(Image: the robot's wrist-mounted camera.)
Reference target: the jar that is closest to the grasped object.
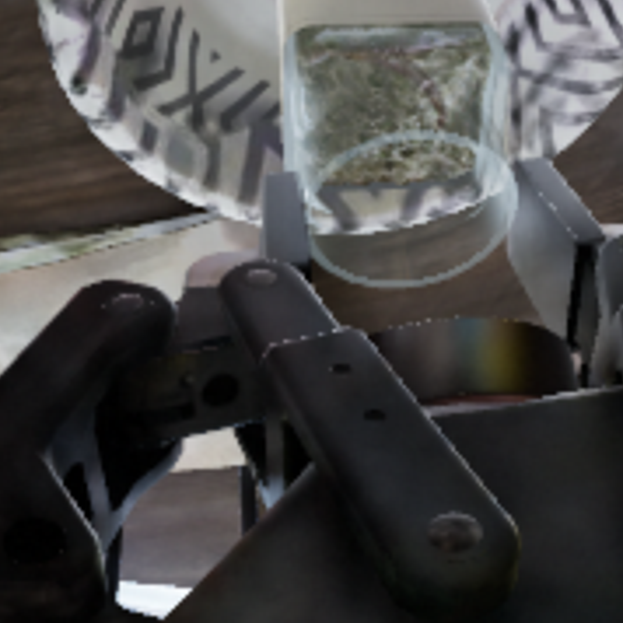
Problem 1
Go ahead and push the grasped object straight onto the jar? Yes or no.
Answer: No. Swing the grasped object's rear end 3° right and 9° closer to the camera, pivoting on its leading end. Shift the grasped object 11 mm closer to the camera. Then guide it straight on.

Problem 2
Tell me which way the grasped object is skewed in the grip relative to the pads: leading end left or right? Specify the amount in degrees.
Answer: Can't tell exactly from this view: somewhere between 2° left and 29° right. A closer look or another angle would help.
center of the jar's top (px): (409,216)
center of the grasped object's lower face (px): (436,382)
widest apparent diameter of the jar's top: 223 px
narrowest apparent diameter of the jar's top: 155 px
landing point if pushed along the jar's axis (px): (414,257)
